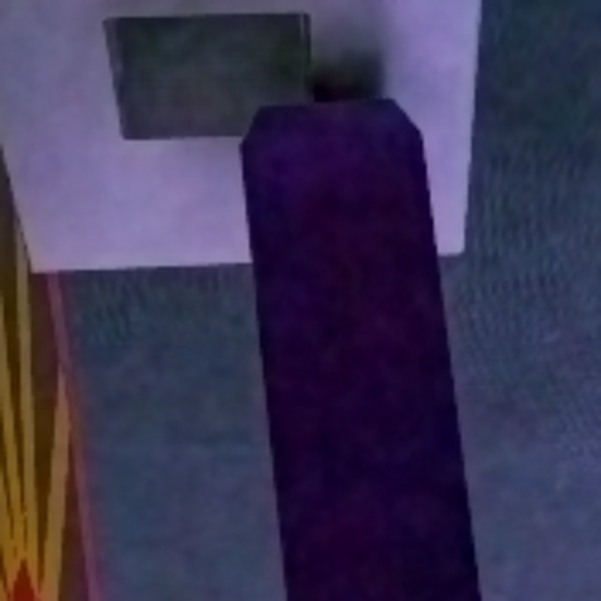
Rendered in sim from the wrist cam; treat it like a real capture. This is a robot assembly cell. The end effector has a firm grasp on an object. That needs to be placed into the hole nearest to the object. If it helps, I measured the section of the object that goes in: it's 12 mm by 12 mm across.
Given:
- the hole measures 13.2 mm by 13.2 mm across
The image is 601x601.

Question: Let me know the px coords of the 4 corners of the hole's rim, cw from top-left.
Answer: (102, 18), (309, 11), (313, 133), (122, 140)

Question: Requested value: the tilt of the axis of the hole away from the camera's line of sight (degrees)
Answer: 55 deg

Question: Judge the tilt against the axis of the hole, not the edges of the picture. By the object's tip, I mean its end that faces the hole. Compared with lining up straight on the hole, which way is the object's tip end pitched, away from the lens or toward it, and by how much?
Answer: Away from the lens, 2°

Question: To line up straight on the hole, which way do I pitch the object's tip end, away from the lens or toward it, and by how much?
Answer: Toward the lens, 2°

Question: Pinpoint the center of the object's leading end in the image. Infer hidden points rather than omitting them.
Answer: (328, 141)

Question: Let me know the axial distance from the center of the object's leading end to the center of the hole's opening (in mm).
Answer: 3 mm

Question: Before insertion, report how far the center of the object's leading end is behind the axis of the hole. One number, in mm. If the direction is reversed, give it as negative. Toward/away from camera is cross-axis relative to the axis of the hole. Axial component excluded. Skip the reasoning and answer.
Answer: 3

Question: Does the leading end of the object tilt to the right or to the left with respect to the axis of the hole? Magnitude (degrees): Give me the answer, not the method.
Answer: Left, 1 deg

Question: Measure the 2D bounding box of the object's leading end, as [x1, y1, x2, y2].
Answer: [248, 88, 403, 191]

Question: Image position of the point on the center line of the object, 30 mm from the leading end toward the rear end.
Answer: (374, 538)

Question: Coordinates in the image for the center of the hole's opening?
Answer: (212, 78)

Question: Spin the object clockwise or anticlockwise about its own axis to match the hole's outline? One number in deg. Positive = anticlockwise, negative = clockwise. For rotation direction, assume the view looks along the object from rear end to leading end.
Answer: -1

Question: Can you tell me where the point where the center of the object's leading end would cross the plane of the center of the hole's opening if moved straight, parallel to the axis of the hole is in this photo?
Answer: (325, 104)

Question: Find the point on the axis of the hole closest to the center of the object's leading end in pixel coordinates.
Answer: (215, 116)

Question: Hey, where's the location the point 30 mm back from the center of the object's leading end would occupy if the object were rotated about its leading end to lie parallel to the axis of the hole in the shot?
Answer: (364, 545)

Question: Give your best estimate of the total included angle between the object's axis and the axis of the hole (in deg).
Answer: 2 deg
